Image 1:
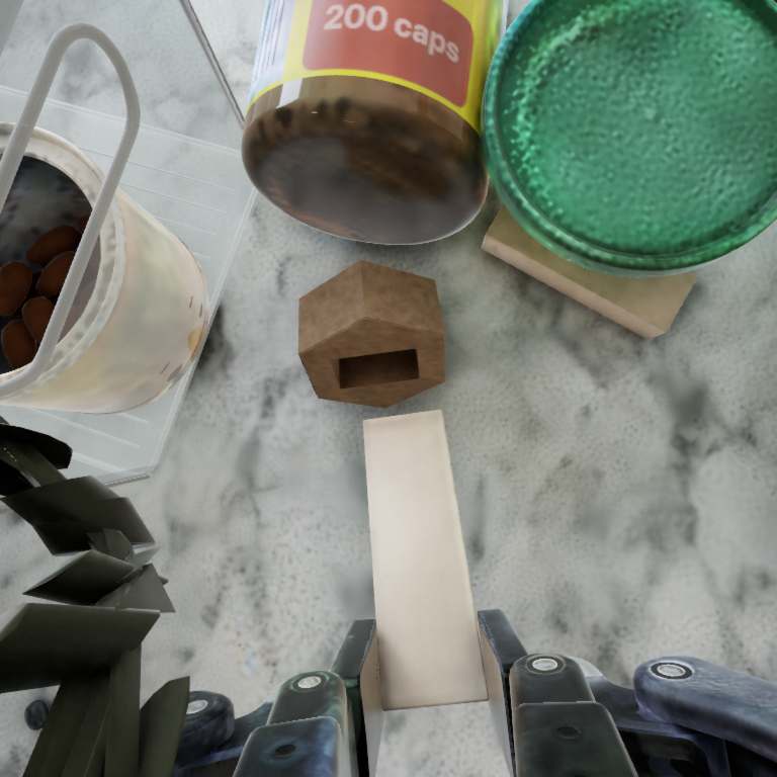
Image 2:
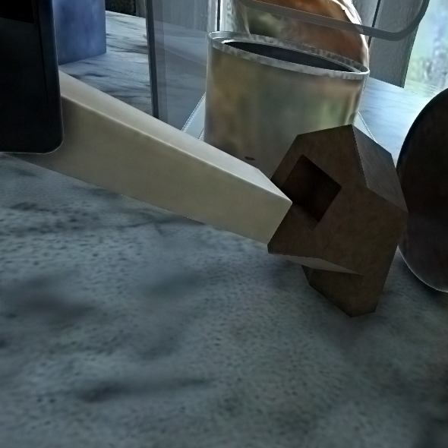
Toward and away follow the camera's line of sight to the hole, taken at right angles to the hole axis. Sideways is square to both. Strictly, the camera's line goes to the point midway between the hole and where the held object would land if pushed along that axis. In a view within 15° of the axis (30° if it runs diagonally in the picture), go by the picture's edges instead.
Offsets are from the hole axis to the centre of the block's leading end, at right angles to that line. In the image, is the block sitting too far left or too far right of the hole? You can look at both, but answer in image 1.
Right

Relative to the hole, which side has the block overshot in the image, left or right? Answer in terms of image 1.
Right

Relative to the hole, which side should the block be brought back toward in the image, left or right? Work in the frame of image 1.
Left

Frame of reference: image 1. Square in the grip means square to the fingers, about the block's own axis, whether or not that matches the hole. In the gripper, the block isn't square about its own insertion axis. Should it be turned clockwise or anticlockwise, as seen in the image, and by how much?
clockwise, 2°

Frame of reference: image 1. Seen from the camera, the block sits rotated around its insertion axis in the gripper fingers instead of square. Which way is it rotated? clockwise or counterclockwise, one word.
counterclockwise

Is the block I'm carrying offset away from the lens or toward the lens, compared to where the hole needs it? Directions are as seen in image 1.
It's offset away from the lens.

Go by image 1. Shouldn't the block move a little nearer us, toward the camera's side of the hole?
Yes
